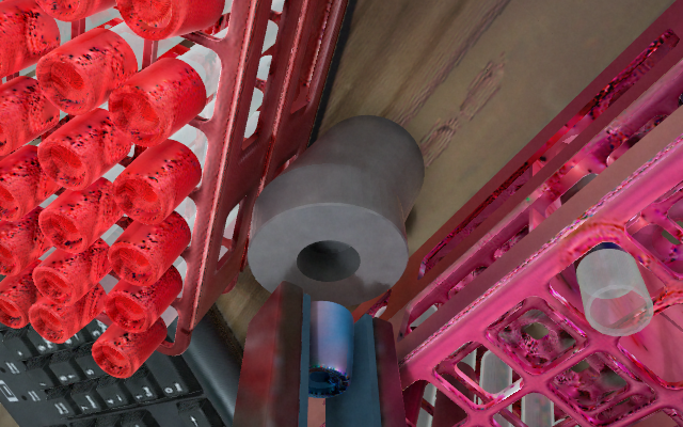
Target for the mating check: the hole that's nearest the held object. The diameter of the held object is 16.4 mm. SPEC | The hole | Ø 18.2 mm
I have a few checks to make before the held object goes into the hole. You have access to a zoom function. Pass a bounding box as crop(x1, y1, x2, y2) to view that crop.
crop(190, 207, 410, 427)
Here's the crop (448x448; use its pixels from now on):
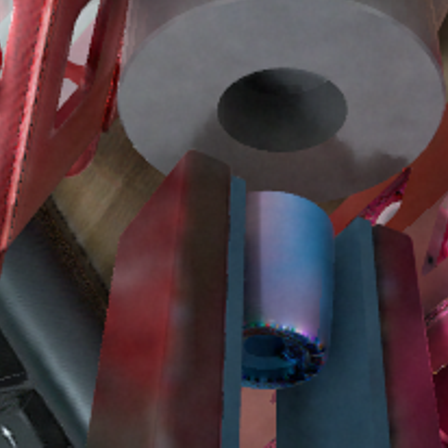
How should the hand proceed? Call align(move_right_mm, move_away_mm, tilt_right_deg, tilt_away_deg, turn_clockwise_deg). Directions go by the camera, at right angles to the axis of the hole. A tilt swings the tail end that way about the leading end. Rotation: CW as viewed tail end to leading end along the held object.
align(1.8, -0.1, 2, 3, 0)
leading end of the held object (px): (269, 229)
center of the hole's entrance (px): (282, 111)
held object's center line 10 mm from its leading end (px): (267, 297)
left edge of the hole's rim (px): (216, 112)
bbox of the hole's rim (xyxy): [217, 68, 347, 151]
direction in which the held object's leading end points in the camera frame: [0.01, -0.68, 0.74]
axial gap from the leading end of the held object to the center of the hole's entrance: 19.5 mm
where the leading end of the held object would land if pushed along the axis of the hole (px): (269, 112)
